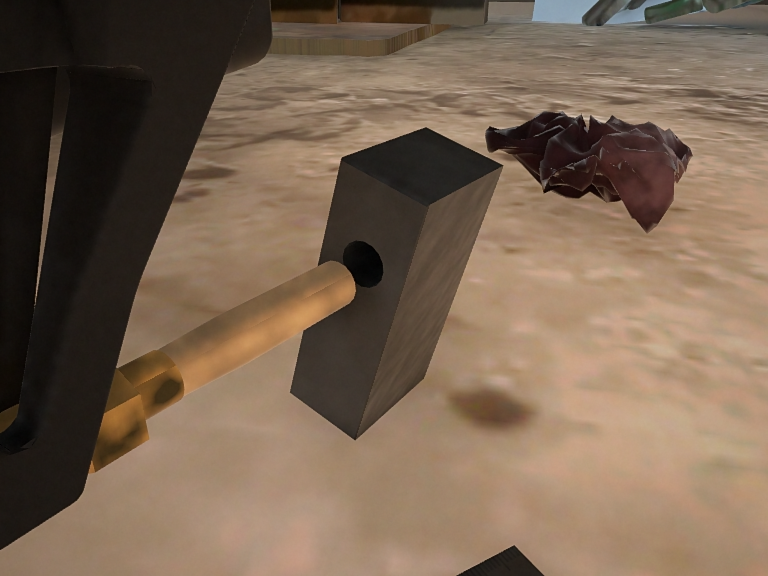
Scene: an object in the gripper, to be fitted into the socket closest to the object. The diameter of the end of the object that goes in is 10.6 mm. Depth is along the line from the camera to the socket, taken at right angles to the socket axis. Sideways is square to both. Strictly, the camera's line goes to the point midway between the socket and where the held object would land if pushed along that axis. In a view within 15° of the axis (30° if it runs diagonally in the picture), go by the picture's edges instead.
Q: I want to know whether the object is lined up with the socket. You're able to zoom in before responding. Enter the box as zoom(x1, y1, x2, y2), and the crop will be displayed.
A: zoom(180, 190, 430, 440)
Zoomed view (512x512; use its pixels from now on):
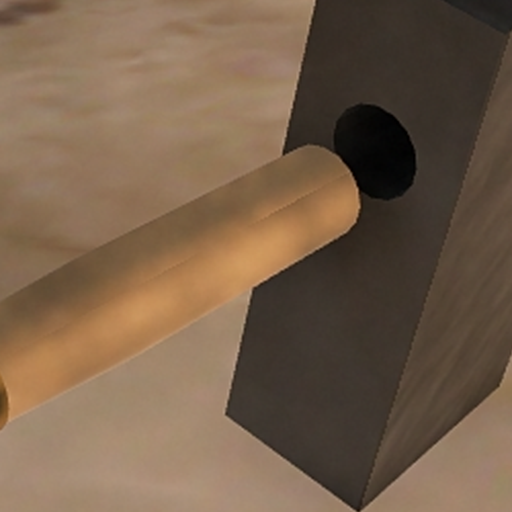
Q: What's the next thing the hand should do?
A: Shift the object 1 mm toward the top of the picture and 1 mm to the near side. Then guide it straight in.
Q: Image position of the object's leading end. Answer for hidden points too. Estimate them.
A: (321, 190)
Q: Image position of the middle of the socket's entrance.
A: (374, 152)
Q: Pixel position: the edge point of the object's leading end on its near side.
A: (351, 173)
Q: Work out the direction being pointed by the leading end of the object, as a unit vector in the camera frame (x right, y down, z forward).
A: [0.58, -0.35, 0.74]
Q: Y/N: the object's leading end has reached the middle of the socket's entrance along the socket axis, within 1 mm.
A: no
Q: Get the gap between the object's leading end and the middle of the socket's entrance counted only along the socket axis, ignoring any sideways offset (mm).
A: 9
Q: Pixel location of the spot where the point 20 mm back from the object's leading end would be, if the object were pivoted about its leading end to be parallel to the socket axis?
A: (199, 262)
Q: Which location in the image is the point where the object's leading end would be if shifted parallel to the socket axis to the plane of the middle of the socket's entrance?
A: (369, 162)
